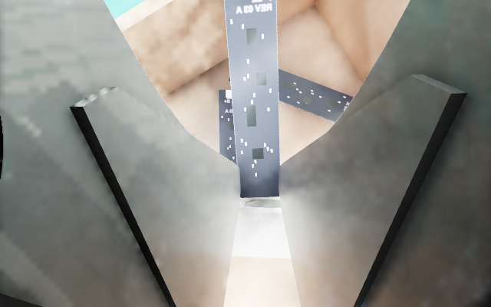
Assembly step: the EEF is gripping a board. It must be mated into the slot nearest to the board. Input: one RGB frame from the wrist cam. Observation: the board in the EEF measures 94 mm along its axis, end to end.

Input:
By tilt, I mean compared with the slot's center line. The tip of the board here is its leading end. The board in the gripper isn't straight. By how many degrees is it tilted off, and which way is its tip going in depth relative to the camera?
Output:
2°, tip toward the camera
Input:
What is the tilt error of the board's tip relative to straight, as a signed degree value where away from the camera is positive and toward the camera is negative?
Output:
-2°
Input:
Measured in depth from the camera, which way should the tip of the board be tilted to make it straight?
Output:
Away from the camera
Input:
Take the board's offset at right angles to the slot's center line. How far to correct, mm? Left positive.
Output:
-7 mm
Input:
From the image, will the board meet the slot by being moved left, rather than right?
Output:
No
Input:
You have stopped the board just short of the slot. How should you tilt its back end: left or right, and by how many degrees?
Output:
Right, 4°
